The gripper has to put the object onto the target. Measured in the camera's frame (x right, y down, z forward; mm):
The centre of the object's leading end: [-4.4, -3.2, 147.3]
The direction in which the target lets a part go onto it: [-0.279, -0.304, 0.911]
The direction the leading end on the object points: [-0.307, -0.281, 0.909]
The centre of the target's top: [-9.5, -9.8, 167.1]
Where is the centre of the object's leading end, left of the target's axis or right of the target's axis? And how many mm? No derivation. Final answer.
Left, 1.0 mm

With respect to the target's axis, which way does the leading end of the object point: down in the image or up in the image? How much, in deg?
Down, 1°

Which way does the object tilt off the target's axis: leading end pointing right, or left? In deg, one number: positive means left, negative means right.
+2
